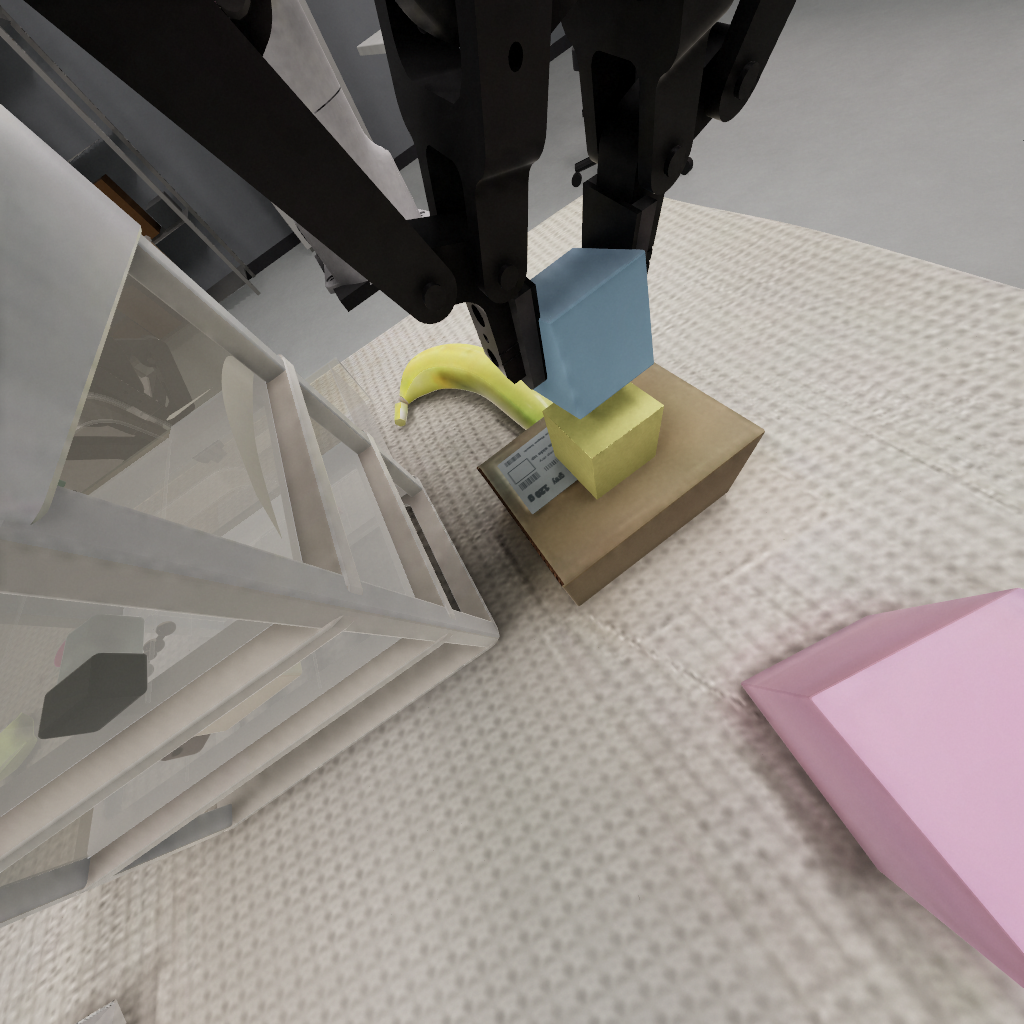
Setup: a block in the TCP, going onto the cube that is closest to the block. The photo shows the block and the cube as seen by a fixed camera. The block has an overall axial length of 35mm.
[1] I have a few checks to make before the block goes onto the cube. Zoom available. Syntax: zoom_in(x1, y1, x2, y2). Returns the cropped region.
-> zoom_in(430, 200, 730, 500)
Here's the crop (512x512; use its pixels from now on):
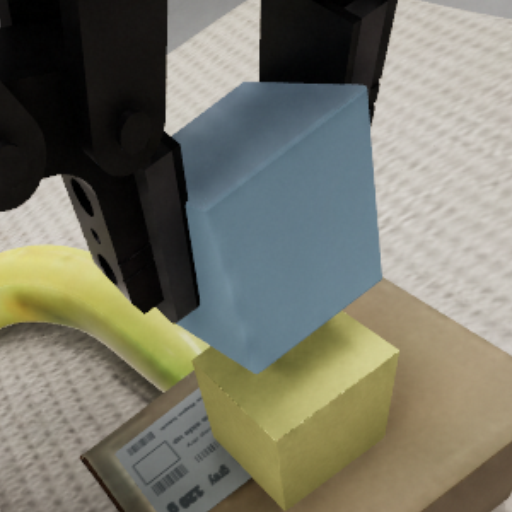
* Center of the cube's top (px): [288, 355]
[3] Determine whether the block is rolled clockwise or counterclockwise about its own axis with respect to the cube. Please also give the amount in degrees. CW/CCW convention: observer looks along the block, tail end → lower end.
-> 1 deg counterclockwise
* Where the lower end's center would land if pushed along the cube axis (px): [274, 343]
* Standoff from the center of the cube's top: 12.5 mm
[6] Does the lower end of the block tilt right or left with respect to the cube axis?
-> Right
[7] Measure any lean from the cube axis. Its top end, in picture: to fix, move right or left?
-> right
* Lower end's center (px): [270, 304]
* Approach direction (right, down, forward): [0.30, 0.41, 0.86]
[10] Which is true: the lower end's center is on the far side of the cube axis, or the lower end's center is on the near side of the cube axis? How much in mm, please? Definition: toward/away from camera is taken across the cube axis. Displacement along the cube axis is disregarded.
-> 4.6 mm to the far side
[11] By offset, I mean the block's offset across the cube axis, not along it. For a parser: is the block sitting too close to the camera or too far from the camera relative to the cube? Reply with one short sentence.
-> It is too far from the camera.
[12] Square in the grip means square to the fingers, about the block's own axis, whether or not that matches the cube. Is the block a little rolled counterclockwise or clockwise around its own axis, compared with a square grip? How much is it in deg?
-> 0 deg
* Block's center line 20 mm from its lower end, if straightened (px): [260, 225]
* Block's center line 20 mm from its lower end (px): [247, 219]
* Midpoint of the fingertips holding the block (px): [229, 219]
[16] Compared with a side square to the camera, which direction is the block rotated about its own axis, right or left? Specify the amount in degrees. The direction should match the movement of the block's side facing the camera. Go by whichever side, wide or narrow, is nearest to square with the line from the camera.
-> 30 deg right
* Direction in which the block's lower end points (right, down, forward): [0.40, 0.54, 0.74]
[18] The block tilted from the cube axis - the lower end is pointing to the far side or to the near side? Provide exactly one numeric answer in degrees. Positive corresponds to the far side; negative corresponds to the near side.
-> -10
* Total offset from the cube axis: 5.4 mm
